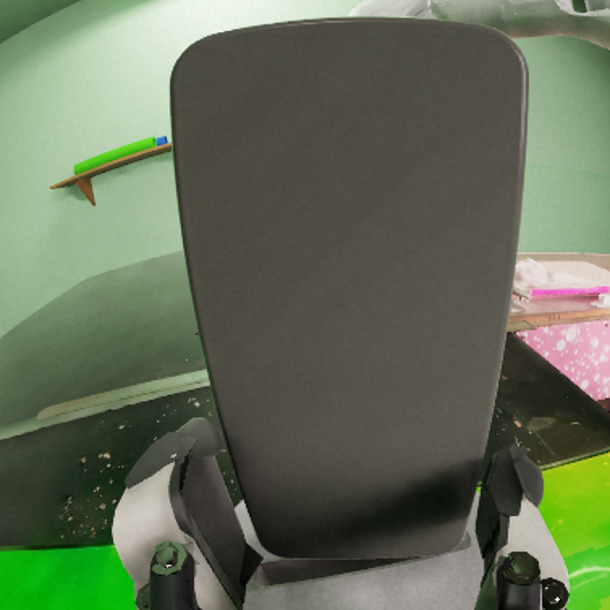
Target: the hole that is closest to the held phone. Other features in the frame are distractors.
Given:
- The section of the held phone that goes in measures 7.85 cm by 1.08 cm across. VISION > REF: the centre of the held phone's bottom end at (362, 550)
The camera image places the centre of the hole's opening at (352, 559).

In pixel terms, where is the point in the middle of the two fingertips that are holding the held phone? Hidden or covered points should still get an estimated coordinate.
(357, 457)
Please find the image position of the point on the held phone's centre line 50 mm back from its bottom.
(357, 455)
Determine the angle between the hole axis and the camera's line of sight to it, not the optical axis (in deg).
35°
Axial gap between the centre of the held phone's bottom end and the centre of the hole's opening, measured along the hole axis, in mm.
6.0 mm
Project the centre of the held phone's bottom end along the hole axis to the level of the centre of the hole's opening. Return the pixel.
(363, 558)
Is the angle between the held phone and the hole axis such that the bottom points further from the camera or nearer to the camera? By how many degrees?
further, 1°
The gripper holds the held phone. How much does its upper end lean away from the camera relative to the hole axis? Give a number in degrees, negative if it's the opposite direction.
-1
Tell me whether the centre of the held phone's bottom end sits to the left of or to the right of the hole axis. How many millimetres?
right, 4.6 mm
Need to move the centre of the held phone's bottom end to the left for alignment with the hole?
yes
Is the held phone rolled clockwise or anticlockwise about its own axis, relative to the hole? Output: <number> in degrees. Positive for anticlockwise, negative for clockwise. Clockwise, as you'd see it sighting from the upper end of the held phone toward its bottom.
-10
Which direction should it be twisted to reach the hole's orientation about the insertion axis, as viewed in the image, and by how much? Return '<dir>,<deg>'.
counterclockwise,10
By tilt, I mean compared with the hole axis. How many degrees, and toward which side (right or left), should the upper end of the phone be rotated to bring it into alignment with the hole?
3° to the left
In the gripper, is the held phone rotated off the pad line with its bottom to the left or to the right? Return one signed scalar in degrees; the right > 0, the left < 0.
0
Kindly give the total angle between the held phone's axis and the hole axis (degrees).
4°
